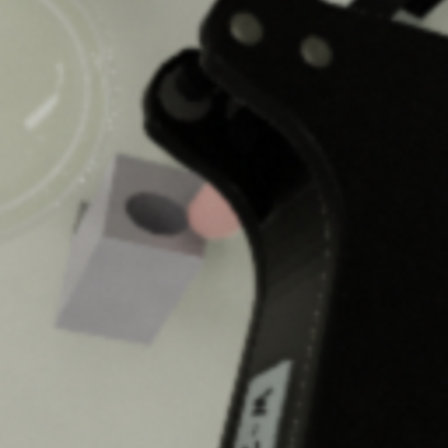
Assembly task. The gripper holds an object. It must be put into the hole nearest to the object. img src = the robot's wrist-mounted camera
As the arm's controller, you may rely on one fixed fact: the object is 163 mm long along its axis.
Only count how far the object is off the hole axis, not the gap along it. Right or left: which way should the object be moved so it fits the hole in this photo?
left
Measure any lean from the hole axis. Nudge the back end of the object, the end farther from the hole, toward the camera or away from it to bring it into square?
Away from it
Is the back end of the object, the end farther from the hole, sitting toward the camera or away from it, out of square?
Toward the camera
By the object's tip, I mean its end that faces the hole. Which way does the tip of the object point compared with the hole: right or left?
Left
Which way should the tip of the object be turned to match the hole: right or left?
Right
